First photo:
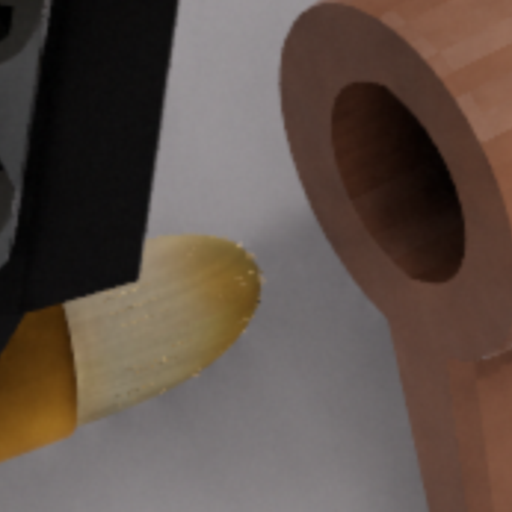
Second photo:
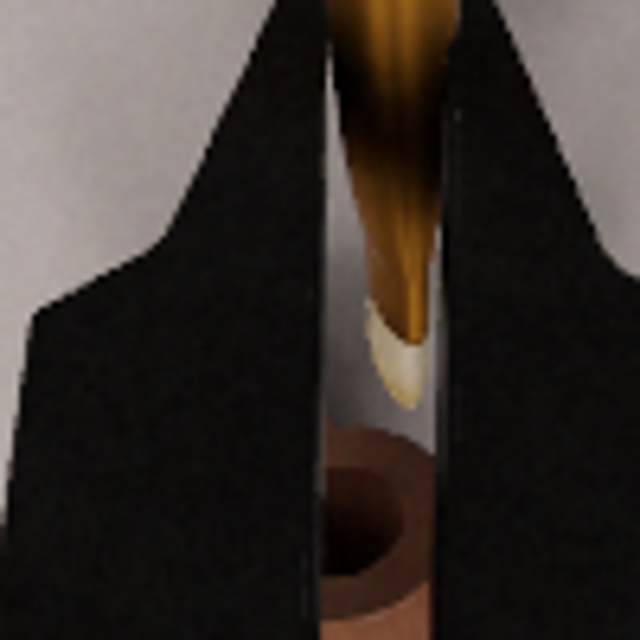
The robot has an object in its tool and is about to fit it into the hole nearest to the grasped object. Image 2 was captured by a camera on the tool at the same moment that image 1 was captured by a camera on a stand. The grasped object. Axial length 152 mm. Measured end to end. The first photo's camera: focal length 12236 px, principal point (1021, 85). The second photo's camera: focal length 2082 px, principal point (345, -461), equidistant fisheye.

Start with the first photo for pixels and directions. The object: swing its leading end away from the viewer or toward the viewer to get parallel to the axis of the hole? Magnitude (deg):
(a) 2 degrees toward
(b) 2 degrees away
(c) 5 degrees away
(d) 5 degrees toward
c
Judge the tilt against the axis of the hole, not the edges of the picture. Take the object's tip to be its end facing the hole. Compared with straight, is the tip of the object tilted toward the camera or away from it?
The tip is tilted 5° toward the camera.
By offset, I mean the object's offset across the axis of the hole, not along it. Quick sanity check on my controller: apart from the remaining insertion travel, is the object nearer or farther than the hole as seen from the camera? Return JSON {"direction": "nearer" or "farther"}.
{"direction": "farther"}
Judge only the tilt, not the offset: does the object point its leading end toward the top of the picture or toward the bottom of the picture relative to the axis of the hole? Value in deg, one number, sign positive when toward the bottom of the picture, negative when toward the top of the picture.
6
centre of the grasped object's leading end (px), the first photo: (265, 274)
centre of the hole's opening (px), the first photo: (397, 182)
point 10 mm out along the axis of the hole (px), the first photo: (189, 286)
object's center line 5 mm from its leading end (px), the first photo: (152, 315)
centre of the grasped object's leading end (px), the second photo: (399, 395)
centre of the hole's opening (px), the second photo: (335, 520)
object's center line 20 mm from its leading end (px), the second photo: (395, 176)
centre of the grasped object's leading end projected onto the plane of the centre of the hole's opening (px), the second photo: (405, 419)
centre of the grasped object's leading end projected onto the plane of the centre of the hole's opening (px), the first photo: (316, 248)
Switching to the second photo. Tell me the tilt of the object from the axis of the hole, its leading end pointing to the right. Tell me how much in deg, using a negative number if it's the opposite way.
-8
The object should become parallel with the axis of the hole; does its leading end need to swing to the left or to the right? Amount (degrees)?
right, 8 degrees
